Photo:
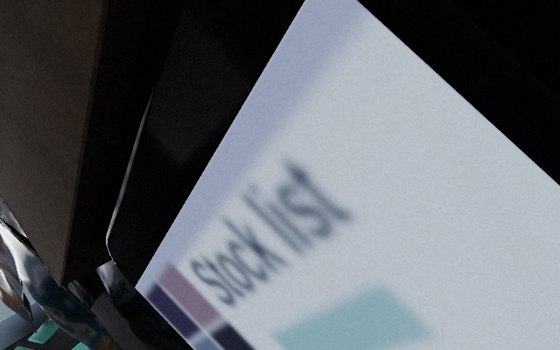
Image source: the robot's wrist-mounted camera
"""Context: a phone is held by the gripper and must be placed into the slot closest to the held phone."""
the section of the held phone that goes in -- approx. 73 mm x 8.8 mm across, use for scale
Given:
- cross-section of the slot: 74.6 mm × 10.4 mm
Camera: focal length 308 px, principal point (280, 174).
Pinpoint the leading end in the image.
(149, 139)
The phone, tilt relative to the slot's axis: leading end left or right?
Left
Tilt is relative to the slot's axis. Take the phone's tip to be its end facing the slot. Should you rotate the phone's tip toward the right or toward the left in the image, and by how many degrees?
Toward the right, 6.8°
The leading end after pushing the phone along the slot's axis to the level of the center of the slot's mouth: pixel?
(141, 129)
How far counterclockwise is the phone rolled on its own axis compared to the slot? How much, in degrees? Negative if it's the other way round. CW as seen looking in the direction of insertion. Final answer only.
0.6
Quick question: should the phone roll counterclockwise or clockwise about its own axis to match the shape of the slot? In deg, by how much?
0.6 degrees clockwise
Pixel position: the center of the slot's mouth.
(144, 138)
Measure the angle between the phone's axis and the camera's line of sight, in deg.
66.3
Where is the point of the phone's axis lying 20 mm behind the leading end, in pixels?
(241, 232)
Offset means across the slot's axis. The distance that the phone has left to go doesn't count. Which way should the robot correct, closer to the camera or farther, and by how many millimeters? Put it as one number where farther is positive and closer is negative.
+3 mm
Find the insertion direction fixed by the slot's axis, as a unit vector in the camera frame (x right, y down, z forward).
[-0.64, -0.76, 0.16]
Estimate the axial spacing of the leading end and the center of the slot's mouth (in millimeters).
2
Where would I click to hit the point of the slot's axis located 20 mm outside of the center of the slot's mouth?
(218, 234)
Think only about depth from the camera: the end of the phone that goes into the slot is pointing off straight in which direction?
Toward the camera
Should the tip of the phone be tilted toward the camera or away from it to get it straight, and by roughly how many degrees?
Away from the camera, 4.0°
